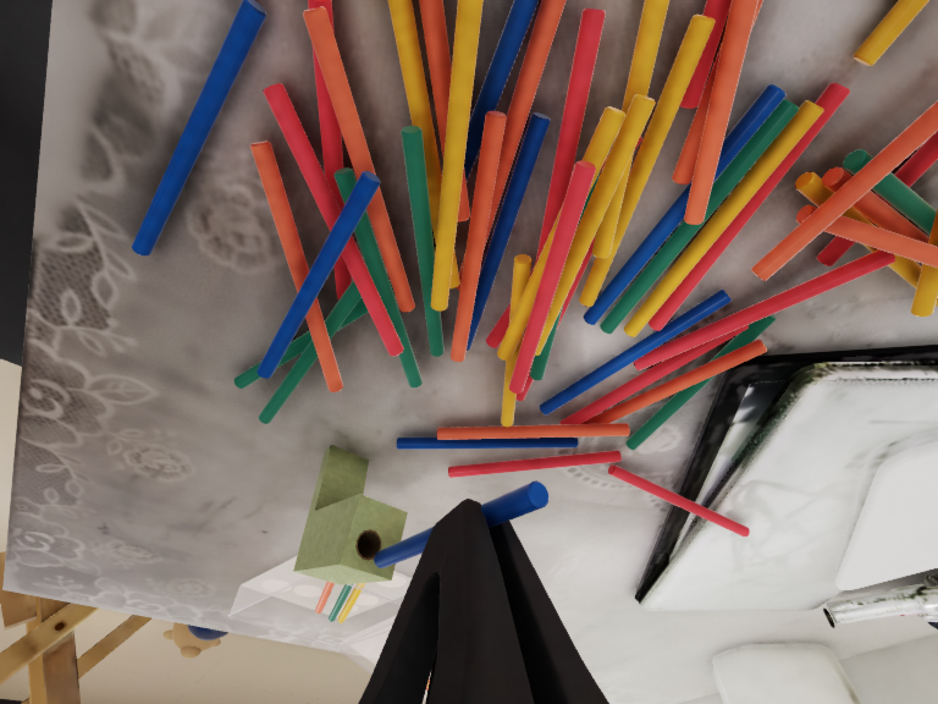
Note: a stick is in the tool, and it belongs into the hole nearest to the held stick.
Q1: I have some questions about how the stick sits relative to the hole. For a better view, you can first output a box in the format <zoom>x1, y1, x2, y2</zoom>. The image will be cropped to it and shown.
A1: <zoom>340, 500, 470, 630</zoom>
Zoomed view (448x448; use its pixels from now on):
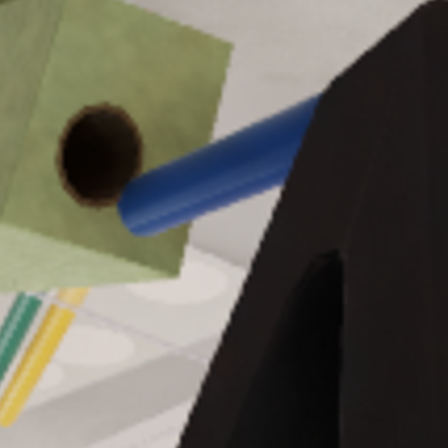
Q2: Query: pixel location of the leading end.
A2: (143, 206)
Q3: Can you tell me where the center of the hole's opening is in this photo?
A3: (100, 155)
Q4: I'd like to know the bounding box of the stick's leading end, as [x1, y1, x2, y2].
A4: [116, 175, 169, 237]
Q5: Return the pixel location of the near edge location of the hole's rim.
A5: (61, 161)
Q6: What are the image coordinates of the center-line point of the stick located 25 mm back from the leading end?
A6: (270, 152)
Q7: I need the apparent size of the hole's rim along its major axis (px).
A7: 92 px
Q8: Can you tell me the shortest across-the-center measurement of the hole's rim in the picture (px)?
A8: 75 px
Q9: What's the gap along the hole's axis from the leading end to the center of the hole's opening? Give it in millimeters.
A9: 6.4 mm
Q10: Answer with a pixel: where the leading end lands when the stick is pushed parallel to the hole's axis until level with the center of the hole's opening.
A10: (108, 211)
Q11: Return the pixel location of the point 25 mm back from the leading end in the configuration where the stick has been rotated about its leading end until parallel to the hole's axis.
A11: (303, 182)
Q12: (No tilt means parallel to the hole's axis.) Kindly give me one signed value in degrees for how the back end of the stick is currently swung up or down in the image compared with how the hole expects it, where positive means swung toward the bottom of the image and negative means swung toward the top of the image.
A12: -5°
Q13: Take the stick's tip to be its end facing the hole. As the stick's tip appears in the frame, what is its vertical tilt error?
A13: Tip tilted down
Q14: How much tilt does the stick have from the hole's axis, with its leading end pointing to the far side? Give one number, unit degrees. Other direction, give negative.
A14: 6
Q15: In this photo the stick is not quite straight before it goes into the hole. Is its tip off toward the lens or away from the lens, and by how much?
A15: Away from the lens, 6°
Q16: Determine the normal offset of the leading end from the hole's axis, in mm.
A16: 4.7 mm
